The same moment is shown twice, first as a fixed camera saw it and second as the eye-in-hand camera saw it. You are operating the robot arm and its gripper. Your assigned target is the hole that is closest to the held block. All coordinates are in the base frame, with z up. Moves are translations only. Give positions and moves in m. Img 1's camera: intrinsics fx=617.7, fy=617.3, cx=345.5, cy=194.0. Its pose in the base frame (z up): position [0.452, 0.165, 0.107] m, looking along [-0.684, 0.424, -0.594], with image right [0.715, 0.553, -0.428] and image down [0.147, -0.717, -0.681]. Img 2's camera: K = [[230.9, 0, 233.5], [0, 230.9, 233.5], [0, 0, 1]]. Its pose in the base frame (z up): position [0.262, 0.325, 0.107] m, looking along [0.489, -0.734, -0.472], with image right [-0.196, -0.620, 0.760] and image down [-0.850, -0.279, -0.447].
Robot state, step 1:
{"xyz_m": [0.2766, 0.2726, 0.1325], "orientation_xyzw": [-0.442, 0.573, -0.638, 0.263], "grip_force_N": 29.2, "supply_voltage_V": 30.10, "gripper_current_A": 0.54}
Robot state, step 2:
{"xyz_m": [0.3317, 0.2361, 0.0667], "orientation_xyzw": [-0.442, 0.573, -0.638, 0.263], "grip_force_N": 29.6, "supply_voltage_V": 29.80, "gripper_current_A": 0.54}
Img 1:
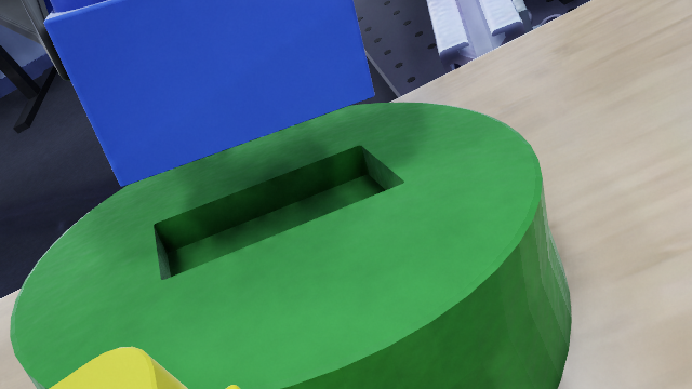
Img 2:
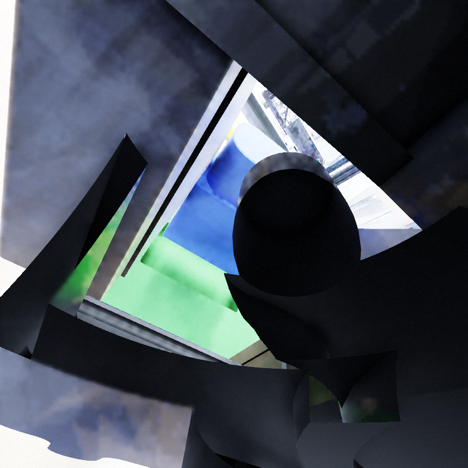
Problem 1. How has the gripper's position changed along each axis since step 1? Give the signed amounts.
[0.0551, -0.0365, -0.0658]
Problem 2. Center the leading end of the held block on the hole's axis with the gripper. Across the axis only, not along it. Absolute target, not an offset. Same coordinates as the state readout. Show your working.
Now at [0.3317, 0.2361, 0.0667]
Move by [-0.0012, 0.0013, -0.0004]
x: 0.3317 - 0.0012 = 0.3305
y: 0.2361 + 0.0013 = 0.2374
z: 0.0667 - 0.0004 = 0.0663
Answer: [0.3305, 0.2374, 0.0663]
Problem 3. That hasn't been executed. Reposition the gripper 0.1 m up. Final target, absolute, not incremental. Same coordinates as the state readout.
[0.3317, 0.2361, 0.1667]
